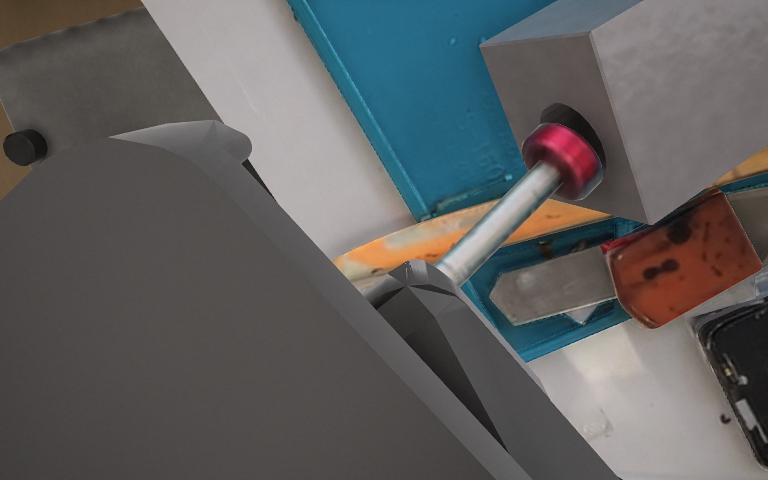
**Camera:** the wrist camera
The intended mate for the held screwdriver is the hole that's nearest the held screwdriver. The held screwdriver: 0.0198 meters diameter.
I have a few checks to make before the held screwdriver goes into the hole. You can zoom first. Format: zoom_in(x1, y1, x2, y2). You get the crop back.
zoom_in(240, 0, 640, 400)
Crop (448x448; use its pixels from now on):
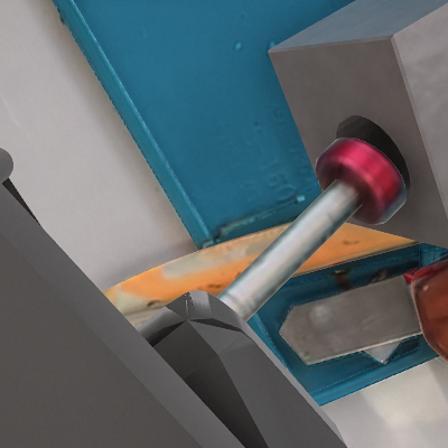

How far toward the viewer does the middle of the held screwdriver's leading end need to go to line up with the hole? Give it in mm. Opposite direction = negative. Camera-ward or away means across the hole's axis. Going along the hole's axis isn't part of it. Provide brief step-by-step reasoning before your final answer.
Leading end at (370, 170), hole at (371, 162)
Gap along the axis ≈ 3.6 mm
Pushed straight in, it lands at (383, 162)
Its miss has a component of 9.6 px toward the viewer
Scale that way ≈ 2.49 px/mm
Offset = 9.6 / 2.49 = 3.9 mm
Final answer: -3.9

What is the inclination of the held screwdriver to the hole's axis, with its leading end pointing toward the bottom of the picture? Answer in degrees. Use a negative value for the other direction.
-11

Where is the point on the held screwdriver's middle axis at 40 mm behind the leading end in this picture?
(242, 298)

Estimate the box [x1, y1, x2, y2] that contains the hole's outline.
[336, 115, 410, 208]

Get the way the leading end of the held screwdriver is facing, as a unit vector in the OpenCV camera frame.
[0.71, -0.68, 0.19]

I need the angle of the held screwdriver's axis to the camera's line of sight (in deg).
62°
